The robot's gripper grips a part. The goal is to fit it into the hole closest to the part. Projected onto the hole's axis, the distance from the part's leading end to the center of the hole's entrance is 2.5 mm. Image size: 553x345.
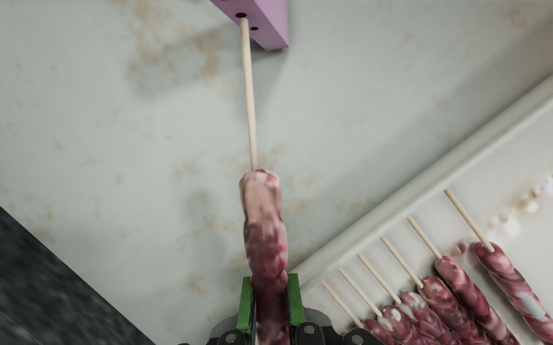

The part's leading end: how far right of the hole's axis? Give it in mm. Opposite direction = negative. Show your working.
Leading end at (243,19), hole at (241,15)
Gap along the axis ≈ 2.5 mm
Pushed straight in, it lands at (243,13)
Its miss has a component of 2.1 px right
Scale that way ≈ 2.12 px/mm
Offset = 2.1 / 2.12 = 1.0 mm
=> 1.0

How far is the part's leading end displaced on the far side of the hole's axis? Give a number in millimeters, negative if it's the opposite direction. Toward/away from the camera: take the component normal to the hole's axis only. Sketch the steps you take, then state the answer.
Leading end at (243,19), hole at (241,15)
Gap along the axis ≈ 2.5 mm
Pushed straight in, it lands at (243,13)
Its miss has a component of 1.5 px toward the camera
Scale that way ≈ 0.96 px/mm
Offset = 1.5 / 0.96 = 1.6 mm
=> -1.6

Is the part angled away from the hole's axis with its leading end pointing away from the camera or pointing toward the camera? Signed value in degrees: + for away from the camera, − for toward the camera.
1

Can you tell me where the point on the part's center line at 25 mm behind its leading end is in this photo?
(248,75)

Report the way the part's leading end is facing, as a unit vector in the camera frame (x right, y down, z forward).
[-0.08, -0.98, -0.19]

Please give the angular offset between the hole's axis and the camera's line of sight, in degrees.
68

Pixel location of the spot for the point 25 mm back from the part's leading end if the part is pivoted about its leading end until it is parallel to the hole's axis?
(248,75)

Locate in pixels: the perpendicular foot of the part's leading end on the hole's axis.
(241,20)
